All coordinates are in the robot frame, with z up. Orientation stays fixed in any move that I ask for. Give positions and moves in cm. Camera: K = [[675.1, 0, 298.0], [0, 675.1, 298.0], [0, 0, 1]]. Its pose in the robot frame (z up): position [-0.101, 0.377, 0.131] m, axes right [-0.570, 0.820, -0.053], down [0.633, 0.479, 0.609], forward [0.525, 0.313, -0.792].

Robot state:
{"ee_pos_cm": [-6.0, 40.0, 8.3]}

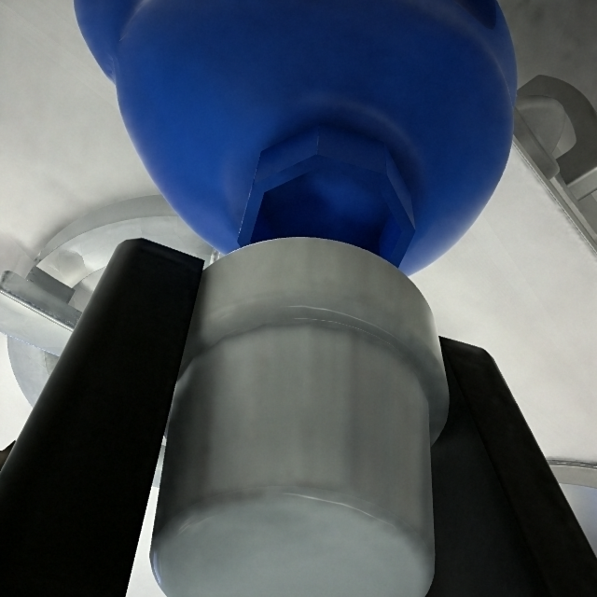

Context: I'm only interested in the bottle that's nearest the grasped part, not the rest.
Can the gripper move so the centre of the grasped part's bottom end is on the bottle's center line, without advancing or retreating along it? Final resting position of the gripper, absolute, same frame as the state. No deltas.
[-6.3, 40.0, 8.3]
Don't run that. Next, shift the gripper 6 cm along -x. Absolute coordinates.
[-12.0, 40.0, 8.3]
